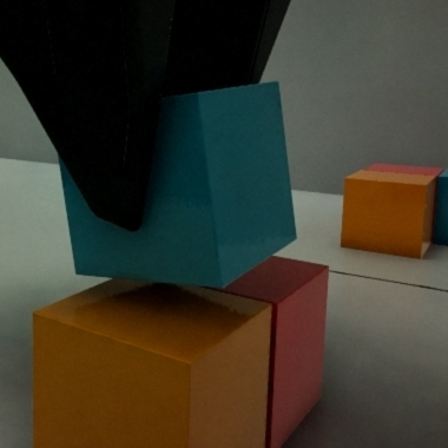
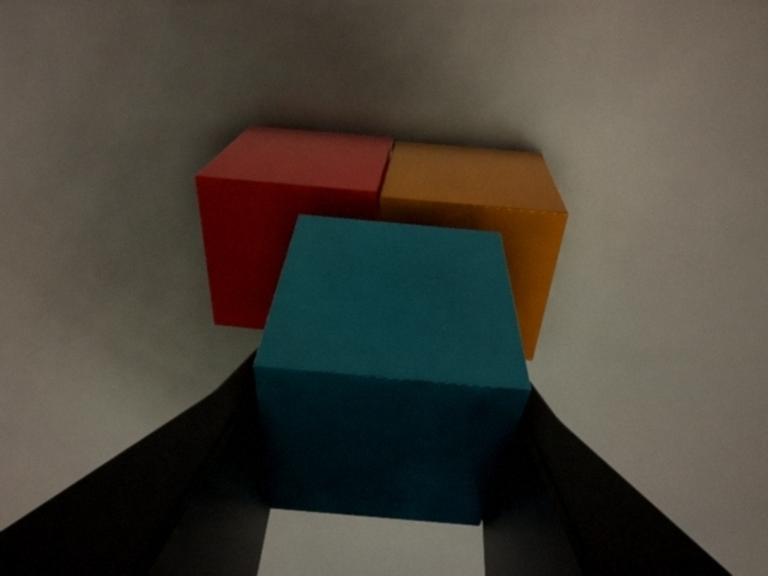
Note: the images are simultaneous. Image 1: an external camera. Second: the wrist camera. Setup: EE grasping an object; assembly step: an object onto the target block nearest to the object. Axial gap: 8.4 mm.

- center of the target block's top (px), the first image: x=154, y=307
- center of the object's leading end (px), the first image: x=187, y=257
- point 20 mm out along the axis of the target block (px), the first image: x=156, y=222
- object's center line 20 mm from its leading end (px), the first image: x=176, y=177
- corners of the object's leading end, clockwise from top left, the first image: x=75, y=275, x=163, y=235, x=297, y=239, x=222, y=288
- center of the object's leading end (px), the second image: x=391, y=298
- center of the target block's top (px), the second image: x=461, y=285
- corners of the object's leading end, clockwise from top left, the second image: x=298, y=213, x=500, y=231, x=466, y=367, x=302, y=353
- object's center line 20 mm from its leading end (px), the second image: x=387, y=367
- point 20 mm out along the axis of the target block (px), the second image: x=463, y=336
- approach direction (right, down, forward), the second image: [0.10, -0.52, 0.85]
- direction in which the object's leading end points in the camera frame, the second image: [0.05, -0.64, 0.77]
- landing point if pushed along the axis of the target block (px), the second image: x=394, y=279
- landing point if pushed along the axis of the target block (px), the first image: x=186, y=289

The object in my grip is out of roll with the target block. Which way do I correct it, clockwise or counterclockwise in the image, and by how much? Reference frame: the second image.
Counterclockwise, by 2°.

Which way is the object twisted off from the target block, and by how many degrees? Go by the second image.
Clockwise, 2°

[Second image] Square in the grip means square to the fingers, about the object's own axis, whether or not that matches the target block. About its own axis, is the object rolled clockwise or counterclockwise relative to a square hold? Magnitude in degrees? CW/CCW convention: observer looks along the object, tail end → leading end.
2 deg clockwise

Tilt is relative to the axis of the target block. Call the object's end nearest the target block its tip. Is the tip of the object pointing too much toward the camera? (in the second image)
Yes

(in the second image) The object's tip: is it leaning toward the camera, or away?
toward

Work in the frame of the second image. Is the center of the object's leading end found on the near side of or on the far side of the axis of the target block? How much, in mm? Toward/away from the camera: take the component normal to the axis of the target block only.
0.3 mm to the near side

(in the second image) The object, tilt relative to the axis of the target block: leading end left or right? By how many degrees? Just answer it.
3 deg left

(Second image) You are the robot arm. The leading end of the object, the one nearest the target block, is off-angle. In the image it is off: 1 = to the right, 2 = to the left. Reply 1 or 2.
2

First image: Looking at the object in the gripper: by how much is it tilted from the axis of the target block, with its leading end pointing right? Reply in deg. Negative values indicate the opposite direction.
9

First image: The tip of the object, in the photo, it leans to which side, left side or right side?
right

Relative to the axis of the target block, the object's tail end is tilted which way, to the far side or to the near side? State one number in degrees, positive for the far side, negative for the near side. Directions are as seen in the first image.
1

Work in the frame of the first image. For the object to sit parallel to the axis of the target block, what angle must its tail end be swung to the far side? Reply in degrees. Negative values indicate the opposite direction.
-1
